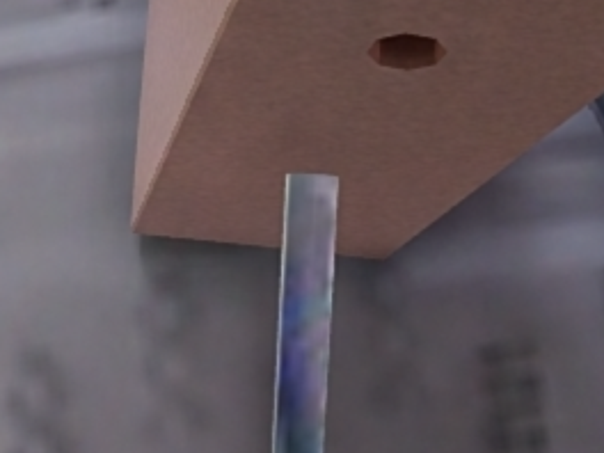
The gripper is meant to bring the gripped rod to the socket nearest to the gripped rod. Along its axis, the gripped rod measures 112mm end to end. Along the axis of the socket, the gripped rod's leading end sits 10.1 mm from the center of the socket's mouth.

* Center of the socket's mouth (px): (407, 52)
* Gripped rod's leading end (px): (312, 175)
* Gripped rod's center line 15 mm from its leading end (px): (303, 337)
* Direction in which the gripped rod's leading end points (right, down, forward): [0.05, -0.99, -0.15]
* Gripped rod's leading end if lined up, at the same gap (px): (408, 154)
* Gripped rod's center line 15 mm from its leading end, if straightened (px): (308, 334)
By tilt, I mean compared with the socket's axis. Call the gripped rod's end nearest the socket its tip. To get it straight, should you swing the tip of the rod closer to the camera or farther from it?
farther
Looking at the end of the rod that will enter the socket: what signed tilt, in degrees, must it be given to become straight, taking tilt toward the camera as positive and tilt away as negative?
-17.1°
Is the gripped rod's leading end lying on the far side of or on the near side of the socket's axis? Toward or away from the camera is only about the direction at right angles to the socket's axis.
Far side
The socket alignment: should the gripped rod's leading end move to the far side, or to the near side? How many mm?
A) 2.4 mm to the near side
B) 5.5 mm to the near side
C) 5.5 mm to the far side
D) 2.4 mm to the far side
B
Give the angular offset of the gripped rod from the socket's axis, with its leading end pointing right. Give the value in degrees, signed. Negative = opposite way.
2.4
